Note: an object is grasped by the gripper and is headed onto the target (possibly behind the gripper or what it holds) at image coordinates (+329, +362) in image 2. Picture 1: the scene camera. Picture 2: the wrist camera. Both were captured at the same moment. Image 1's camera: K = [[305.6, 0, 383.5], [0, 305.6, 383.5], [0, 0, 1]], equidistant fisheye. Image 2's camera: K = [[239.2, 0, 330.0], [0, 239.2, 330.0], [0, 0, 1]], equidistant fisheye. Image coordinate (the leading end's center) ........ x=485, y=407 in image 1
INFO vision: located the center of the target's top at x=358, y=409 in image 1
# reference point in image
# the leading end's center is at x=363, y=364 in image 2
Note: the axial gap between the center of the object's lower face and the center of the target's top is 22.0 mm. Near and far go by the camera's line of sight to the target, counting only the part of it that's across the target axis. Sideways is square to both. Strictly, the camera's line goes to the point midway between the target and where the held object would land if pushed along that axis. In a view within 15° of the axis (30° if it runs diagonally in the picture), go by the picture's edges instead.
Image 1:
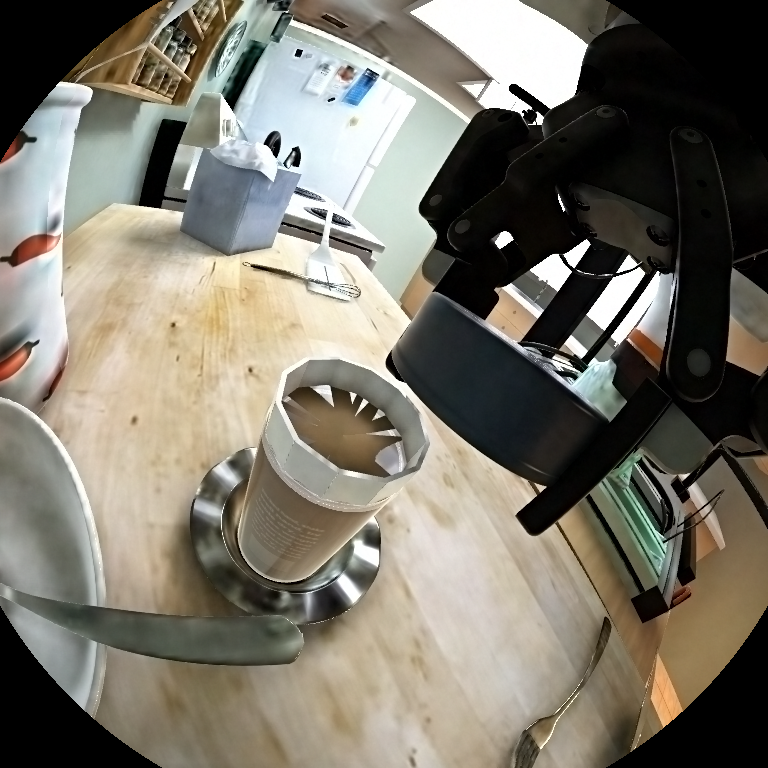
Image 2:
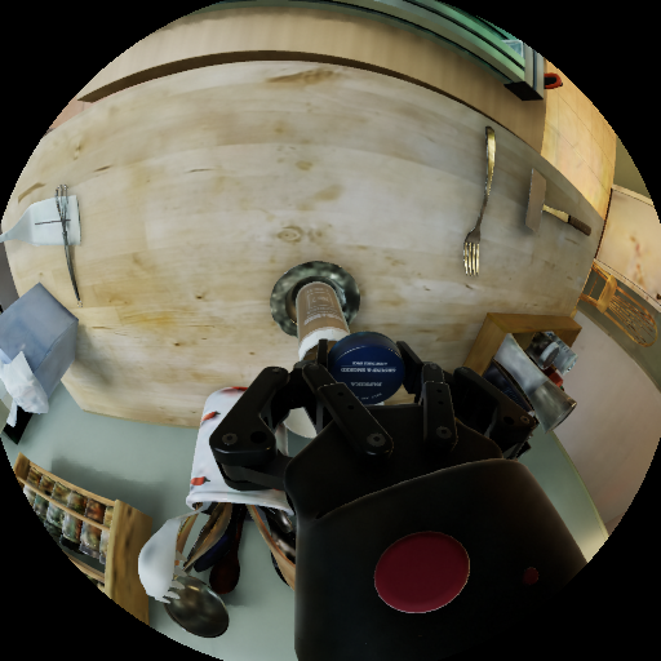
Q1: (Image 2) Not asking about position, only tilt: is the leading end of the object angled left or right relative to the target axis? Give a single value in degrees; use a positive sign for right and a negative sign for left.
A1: +5.3
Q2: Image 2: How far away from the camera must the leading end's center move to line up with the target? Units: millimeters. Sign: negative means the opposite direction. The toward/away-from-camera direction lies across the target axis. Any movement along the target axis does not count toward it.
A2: +10
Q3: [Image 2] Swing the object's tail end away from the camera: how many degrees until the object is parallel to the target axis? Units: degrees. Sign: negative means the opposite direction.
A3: +9.3
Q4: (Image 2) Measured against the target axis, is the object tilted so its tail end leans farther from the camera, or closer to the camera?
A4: Closer
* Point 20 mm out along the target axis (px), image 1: x=393, y=352
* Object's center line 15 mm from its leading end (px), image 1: x=523, y=355
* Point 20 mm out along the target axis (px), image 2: x=333, y=381
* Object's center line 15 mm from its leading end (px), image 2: x=366, y=378
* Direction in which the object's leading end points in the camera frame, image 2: [-0.02, -0.47, 0.88]
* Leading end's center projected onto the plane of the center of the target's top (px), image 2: x=356, y=344
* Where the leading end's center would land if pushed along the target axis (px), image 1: x=435, y=461
